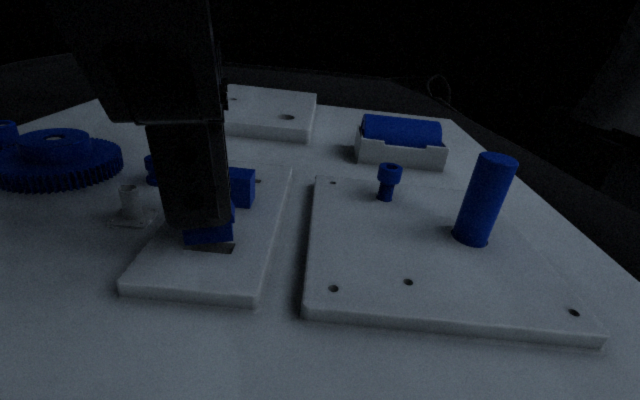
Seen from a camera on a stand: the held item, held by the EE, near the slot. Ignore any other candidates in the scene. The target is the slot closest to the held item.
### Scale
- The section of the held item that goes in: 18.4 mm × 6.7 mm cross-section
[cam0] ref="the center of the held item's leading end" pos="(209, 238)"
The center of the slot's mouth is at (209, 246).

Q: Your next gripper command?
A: Swing the held item's upper end 4 deg right, pivoting on its lower end. Turn it 13 deg clockwise, as seen from its upper end. Then guide it straight in.
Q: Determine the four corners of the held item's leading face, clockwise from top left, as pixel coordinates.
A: (186, 235), (233, 231), (233, 241), (184, 245)
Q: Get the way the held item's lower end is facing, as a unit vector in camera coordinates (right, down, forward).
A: [-0.04, 0.87, 0.49]
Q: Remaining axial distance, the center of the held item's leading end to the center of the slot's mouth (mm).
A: 3.9 mm
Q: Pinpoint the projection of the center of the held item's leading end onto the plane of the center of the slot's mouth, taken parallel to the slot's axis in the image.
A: (210, 246)
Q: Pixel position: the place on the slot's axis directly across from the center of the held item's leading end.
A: (209, 238)
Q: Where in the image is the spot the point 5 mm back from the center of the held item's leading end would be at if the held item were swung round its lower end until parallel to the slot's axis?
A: (209, 228)
